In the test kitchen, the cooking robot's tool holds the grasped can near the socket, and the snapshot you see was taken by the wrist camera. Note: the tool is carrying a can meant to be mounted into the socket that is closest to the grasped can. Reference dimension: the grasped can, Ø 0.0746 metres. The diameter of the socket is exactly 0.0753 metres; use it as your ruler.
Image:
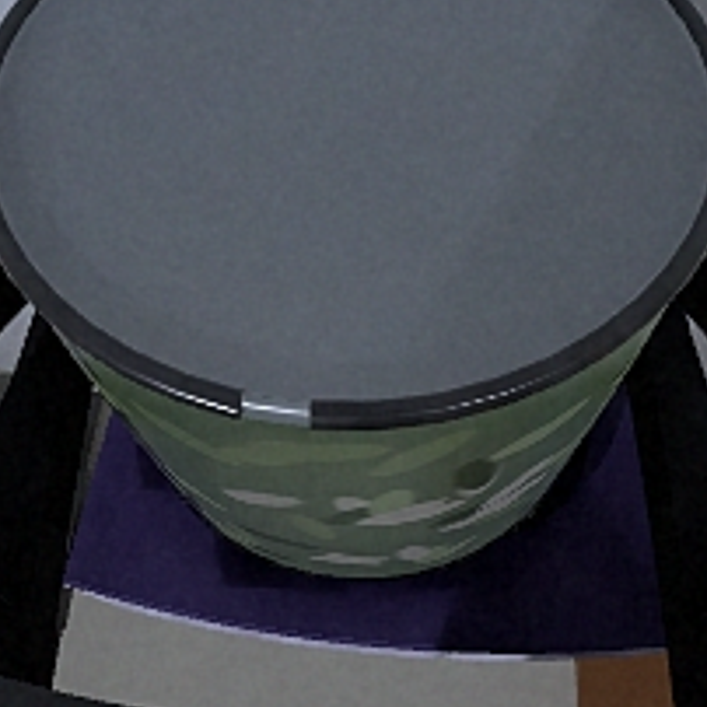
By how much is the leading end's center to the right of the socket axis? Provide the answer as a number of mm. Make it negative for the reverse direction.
-10

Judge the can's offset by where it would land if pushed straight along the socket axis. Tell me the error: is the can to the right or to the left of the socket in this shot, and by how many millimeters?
To the left, 10 millimeters

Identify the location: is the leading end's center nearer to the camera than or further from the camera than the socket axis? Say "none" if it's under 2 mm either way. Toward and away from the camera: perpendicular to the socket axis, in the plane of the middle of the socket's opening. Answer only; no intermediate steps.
Nearer

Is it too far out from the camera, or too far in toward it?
Too far in toward the camera, 6 mm.
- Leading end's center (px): (361, 379)
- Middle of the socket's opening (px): (420, 358)
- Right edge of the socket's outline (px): (625, 351)
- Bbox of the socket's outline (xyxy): [209, 197, 627, 553]
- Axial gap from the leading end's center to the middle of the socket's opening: 4 mm
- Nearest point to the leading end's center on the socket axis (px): (421, 348)
